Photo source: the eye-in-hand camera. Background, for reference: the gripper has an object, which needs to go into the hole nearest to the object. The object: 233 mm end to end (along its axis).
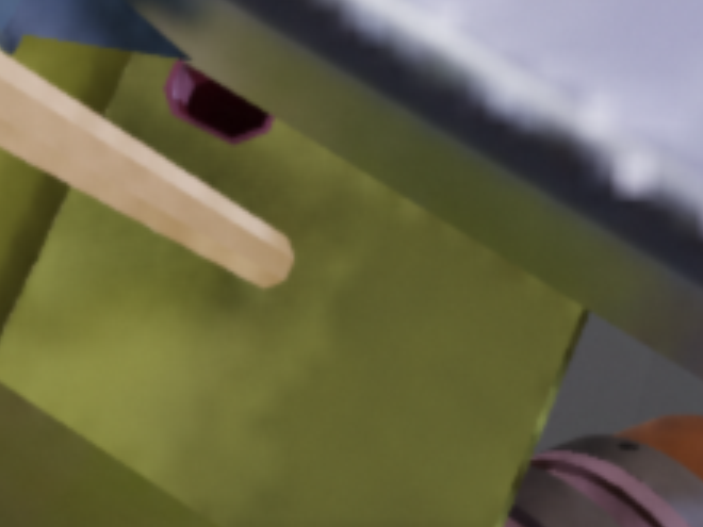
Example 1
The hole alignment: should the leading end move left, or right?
Left
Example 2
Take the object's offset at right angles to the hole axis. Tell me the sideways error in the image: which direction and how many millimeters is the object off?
Right, 2.3 mm
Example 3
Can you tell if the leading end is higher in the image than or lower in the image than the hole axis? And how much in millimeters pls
Lower, 13.1 mm
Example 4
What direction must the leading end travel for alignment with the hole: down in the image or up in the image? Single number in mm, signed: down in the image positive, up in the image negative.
-13.1
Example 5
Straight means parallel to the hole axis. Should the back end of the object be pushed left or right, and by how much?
Right, 23.8°
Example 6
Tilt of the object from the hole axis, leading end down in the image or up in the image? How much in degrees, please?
Down, 14.8 degrees
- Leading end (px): [262, 256]
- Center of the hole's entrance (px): [225, 88]
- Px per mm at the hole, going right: 12.3
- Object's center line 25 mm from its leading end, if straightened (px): [253, 259]
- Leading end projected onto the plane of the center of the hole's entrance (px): [262, 255]
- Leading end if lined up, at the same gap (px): [223, 85]
